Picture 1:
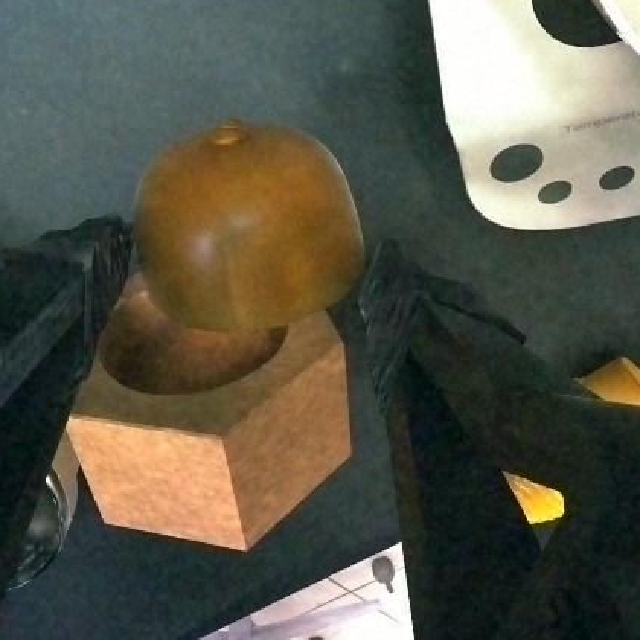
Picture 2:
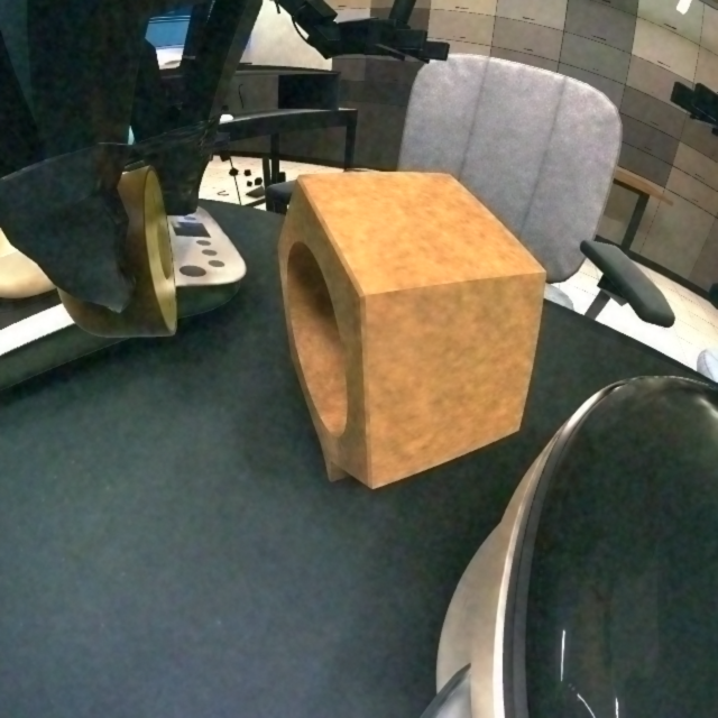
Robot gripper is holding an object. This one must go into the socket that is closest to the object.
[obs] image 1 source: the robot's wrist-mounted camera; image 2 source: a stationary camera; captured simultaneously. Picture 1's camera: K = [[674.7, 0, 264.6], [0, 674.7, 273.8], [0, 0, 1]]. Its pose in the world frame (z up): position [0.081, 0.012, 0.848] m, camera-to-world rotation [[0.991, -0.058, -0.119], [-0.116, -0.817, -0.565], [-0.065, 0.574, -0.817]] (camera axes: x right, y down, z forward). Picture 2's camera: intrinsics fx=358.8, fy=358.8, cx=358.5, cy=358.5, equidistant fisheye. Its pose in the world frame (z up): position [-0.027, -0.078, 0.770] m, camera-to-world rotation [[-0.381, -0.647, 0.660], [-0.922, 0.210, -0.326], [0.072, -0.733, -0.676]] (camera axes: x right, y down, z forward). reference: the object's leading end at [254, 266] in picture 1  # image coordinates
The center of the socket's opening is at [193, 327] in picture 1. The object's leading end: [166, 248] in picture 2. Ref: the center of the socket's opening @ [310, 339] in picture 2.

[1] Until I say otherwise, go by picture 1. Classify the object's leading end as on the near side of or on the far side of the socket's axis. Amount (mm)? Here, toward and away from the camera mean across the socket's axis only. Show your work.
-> Picture 1: leading end at [254, 266], socket at [193, 327]
Picture 2: leading end at [166, 248], socket at [310, 339]
Let g be the gap along the axis, d the offset away from picture 1's camera, and s the offset to the right in picture 1
s ≈ 16.5 mm
In picture 1 it looks 9.5 mm out along the axis: 0.79 g + 0.61 d - 0.04 s = 9.5
In picture 2 it looks -30.5 mm across the axis (down is positive): 0.89 d - 0.46 s = -30.5
Solving: g = 32.7 mm, d = -25.7 mm
=> 25.7 mm to the near side
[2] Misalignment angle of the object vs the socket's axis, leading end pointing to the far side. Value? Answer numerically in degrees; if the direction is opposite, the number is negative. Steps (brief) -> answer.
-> If it were straight, the object would be seen about 56° from end-on
It's seen about 55° from end-on
Its back end leans 56 - 55 = 1° to the near side, so its leading end points to the far side
=> 1
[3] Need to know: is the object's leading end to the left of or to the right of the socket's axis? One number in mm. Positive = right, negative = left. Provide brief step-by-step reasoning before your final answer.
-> Leading end at [254, 266], socket at [193, 327]
Gap along the axis ≈ 32.7 mm
Pushed straight in, it lands at [271, 380]
Its miss has a component of 66.5 px right
Scale that way ≈ 4.02 px/mm
Offset = 66.5 / 4.02 = 16.5 mm
=> 16.5
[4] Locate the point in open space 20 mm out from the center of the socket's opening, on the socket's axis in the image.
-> [179, 265]
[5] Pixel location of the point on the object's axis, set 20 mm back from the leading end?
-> [240, 180]
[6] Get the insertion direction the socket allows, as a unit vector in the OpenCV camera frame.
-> [0.12, 0.82, 0.56]
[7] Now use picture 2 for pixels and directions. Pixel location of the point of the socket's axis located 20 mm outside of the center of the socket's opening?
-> [232, 355]
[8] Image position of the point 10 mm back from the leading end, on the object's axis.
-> [130, 256]
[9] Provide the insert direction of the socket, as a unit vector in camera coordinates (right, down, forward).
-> [0.92, -0.21, 0.33]
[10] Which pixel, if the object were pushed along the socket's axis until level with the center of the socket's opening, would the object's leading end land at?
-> [287, 228]
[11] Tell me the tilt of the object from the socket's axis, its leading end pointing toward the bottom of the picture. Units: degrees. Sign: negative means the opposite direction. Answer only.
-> 1
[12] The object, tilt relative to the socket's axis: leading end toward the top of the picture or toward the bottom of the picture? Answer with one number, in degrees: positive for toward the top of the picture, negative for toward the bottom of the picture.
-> -1
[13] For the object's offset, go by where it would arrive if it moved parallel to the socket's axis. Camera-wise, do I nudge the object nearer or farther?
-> nearer
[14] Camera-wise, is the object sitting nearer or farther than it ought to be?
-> farther
